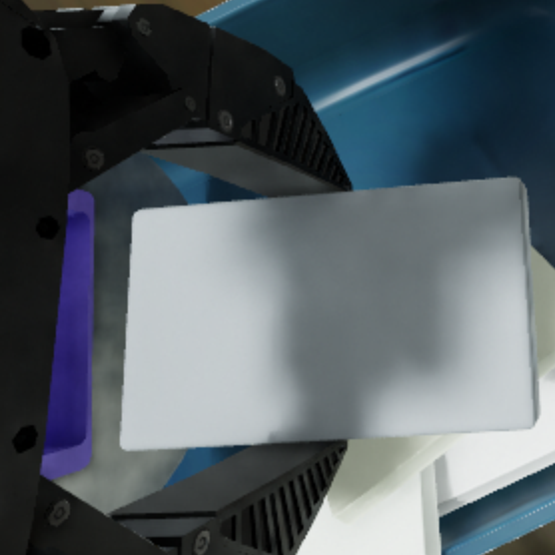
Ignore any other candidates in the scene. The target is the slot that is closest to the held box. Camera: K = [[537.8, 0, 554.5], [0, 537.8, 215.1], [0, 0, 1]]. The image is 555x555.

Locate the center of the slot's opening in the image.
(63, 325)
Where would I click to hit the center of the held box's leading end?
(142, 325)
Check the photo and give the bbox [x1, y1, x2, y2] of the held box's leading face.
[116, 210, 165, 451]
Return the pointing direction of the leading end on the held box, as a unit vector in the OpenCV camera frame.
[-0.99, 0.08, 0.07]
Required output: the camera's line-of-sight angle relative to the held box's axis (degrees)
48.2 degrees
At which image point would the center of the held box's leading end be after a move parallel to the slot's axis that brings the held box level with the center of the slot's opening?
(78, 333)
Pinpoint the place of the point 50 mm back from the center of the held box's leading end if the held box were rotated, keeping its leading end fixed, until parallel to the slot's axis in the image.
(280, 307)
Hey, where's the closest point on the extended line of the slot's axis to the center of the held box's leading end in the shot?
(129, 317)
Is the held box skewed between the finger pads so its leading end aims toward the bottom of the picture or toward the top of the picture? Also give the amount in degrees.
Down, 1.5 degrees
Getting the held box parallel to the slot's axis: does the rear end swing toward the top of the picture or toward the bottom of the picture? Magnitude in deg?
Up, 3.1 degrees
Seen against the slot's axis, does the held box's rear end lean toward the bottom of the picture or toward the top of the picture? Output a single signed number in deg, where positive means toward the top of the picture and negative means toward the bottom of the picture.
-3.1
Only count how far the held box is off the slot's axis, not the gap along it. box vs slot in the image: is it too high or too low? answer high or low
low
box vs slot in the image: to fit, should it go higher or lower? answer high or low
high
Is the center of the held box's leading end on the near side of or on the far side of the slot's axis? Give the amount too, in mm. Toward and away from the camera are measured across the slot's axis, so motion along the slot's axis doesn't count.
Far side, 5 mm
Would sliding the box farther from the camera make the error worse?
Yes
